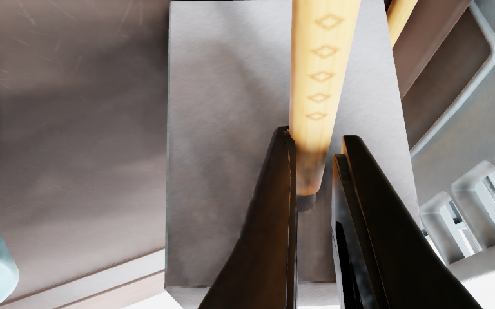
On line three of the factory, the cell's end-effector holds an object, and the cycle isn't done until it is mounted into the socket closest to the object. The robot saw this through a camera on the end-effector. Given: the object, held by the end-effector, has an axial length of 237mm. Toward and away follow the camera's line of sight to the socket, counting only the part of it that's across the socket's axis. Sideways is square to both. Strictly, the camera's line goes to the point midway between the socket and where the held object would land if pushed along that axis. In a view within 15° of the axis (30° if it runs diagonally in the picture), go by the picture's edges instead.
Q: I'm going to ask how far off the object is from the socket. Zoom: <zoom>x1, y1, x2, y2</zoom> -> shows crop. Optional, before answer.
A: <zoom>210, 100, 330, 220</zoom>
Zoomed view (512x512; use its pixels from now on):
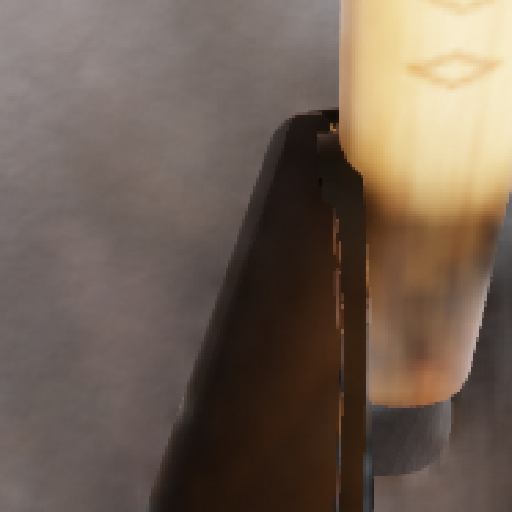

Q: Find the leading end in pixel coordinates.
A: [402, 351]

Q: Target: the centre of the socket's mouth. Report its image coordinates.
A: [376, 403]

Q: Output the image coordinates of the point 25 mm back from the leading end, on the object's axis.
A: [425, 152]

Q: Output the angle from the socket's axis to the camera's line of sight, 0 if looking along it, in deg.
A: 19 degrees

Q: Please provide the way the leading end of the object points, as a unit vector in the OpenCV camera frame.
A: [0.06, 0.39, 0.92]

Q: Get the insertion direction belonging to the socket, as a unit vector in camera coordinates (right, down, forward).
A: [-0.03, 0.37, 0.93]

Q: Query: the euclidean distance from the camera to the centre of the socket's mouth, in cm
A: 11.8 cm

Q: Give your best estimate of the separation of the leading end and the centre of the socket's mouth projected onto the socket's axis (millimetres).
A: 3 mm

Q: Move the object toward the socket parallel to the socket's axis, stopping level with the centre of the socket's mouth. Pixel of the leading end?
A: [395, 367]

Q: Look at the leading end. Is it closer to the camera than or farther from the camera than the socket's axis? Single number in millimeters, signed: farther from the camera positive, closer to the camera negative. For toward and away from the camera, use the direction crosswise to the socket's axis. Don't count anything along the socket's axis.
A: +2

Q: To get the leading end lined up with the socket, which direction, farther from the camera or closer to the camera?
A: Closer

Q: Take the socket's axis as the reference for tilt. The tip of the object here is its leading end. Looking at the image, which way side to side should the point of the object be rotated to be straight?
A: Left
